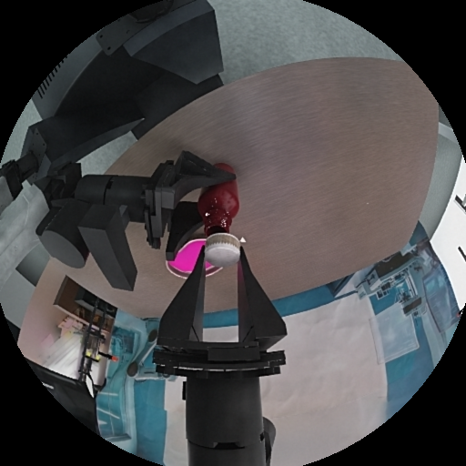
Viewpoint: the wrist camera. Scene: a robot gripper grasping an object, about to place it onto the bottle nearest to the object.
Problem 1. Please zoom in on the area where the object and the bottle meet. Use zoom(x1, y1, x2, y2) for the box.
zoom(160, 150, 270, 260)
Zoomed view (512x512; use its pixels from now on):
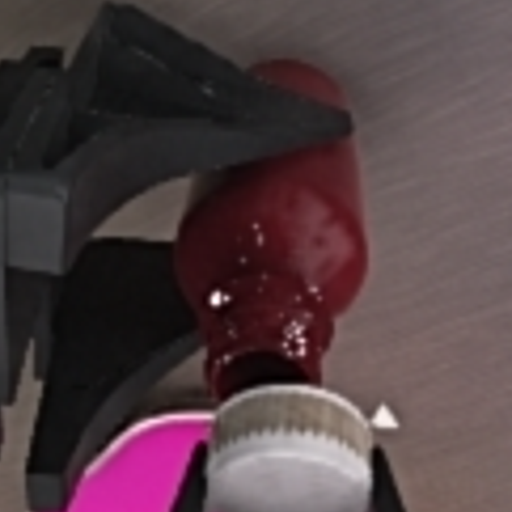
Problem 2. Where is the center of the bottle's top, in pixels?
(261, 386)
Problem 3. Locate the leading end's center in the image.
(289, 438)
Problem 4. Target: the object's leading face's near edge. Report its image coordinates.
(293, 383)
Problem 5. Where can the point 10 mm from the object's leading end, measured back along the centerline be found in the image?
(287, 481)
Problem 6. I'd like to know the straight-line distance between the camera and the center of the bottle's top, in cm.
17.6 cm
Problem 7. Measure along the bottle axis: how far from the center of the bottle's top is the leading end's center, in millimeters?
28.5 mm
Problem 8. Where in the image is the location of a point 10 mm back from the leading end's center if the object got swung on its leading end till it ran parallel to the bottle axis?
(288, 480)
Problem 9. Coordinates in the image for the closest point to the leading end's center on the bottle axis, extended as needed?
(255, 485)
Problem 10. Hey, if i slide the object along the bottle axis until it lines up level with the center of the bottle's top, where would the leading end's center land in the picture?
(291, 338)
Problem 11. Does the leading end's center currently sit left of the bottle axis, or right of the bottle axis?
right
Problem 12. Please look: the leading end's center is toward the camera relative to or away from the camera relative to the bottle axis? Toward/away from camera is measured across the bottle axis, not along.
toward
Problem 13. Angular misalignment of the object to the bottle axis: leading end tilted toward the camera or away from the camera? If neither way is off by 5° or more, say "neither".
neither
